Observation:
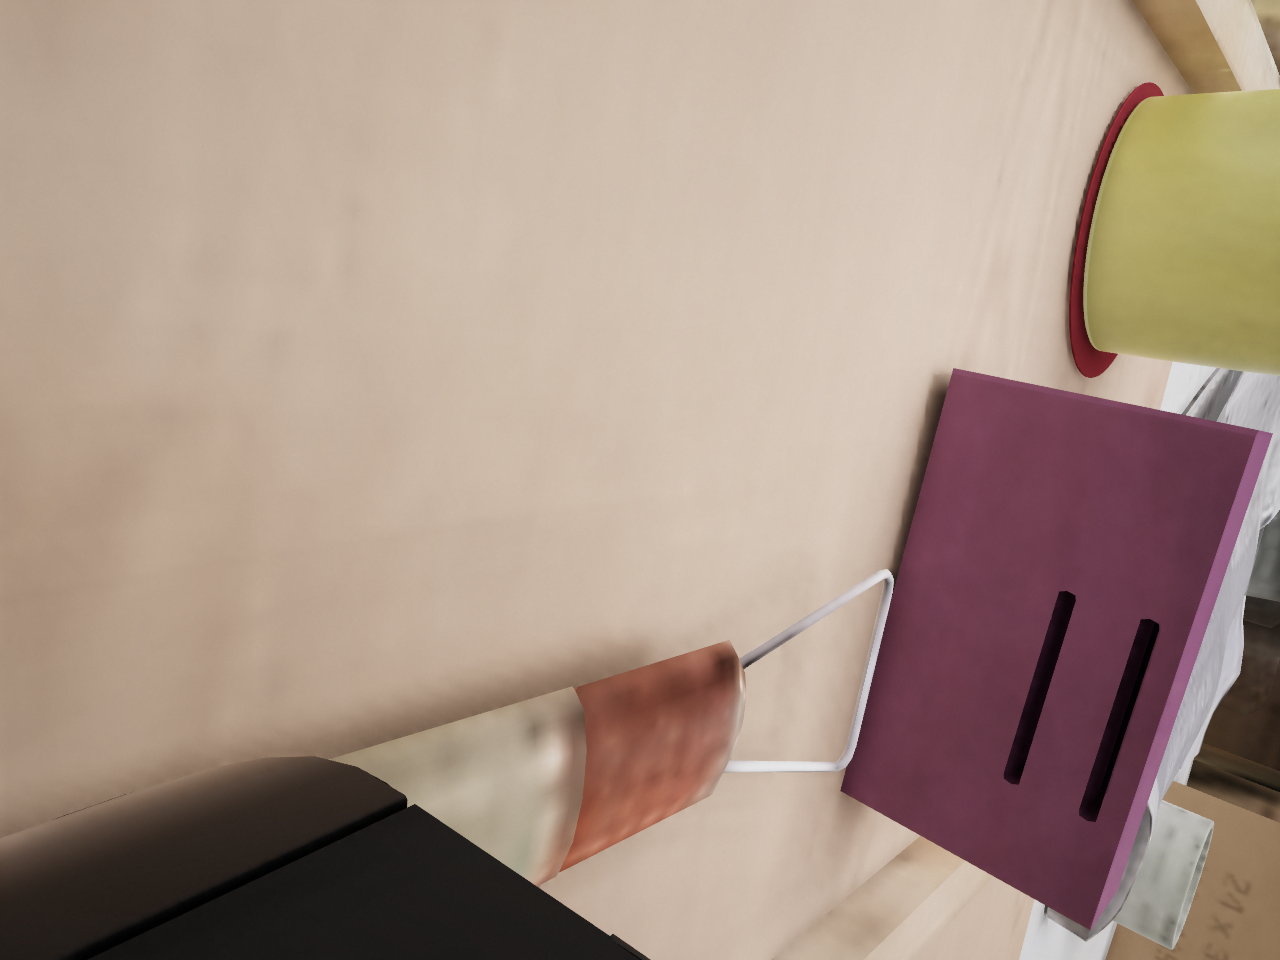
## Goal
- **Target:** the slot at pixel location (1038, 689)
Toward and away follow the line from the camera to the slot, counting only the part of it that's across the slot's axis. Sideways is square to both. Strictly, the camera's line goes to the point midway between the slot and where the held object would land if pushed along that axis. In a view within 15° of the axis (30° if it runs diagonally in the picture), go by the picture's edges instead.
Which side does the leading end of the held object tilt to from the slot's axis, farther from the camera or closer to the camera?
closer
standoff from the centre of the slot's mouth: 34.5 mm

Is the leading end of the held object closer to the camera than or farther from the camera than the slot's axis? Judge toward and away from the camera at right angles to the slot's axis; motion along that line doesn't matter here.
farther

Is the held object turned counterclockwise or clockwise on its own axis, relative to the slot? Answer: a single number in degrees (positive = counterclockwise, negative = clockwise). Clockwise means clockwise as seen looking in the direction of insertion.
1
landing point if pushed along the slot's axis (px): (938, 641)

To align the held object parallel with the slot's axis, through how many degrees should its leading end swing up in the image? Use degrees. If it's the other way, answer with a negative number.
-1
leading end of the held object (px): (871, 667)

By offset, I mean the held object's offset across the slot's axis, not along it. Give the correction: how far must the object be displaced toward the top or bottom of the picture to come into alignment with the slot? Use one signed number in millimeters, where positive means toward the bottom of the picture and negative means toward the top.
+18.3 mm

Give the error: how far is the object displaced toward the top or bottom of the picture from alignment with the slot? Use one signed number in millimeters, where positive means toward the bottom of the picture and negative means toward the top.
-18.3 mm
